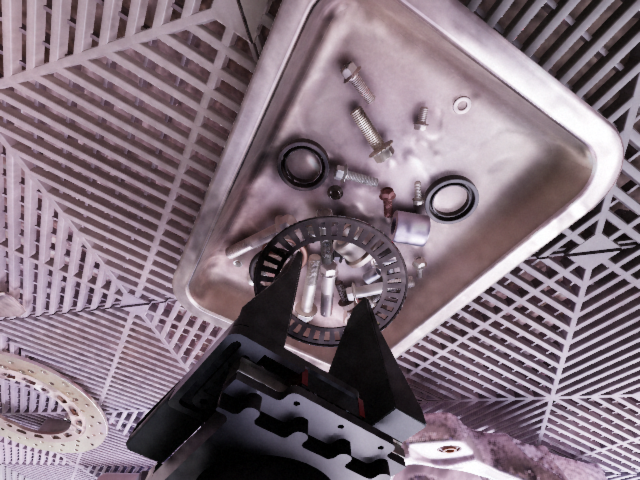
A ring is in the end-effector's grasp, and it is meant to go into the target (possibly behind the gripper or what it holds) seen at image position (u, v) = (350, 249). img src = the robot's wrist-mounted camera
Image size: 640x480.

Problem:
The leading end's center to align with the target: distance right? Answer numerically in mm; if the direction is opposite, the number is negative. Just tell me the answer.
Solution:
11
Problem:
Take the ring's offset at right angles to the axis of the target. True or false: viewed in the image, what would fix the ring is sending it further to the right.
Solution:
True
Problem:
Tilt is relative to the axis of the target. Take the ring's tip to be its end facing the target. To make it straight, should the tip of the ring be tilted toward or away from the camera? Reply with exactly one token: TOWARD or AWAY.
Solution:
TOWARD
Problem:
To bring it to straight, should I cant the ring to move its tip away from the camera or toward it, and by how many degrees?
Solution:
Tip toward the camera, 11°
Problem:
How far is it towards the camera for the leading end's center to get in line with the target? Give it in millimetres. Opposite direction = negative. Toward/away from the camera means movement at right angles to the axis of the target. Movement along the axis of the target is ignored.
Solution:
12
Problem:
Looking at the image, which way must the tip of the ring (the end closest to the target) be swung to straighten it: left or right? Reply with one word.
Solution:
right
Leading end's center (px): (330, 286)
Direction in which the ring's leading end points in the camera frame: [0.02, -0.43, 0.90]
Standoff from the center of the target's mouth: 23 mm
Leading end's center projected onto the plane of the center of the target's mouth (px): (332, 262)
